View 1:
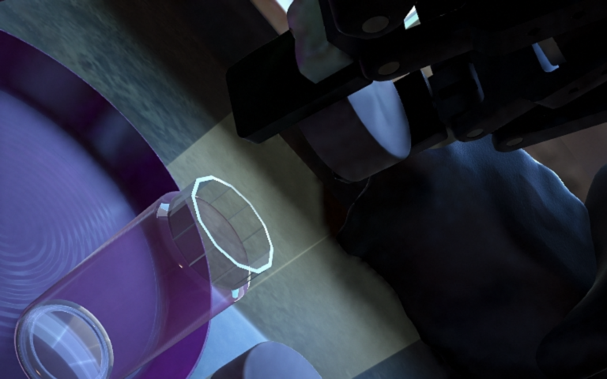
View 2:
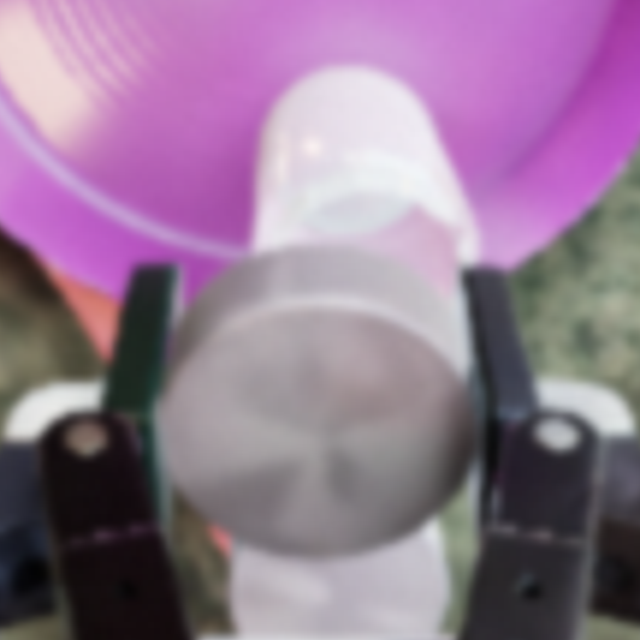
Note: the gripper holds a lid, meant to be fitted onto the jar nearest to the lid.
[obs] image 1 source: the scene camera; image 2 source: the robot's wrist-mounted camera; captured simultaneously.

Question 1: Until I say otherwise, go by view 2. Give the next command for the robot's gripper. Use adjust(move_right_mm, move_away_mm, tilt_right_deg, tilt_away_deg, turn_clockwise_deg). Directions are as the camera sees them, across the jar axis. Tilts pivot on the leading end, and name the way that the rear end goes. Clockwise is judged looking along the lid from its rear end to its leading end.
adjust(9.8, 5.8, 2, -11, 0)
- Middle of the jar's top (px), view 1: (234, 223)
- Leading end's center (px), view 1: (327, 112)
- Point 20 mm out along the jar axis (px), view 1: (280, 188)
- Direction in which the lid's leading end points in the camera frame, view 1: [-0.80, 0.40, 0.46]
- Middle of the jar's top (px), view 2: (370, 283)
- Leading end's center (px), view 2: (318, 373)
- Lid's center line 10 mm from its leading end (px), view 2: (318, 416)
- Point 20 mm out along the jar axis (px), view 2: (377, 326)
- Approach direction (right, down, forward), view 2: [-0.03, -0.32, 0.95]
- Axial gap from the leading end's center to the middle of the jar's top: 0.0484 m
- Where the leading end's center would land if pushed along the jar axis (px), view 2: (311, 259)
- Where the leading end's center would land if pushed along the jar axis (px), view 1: (208, 205)

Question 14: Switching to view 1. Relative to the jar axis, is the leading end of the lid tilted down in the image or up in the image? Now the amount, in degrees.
9° up

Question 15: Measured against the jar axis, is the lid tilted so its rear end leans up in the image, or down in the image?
Down

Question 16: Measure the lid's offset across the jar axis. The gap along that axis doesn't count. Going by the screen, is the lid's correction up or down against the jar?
The correction is down on the screen.

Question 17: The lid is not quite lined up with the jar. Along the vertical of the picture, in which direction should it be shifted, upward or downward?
Downward
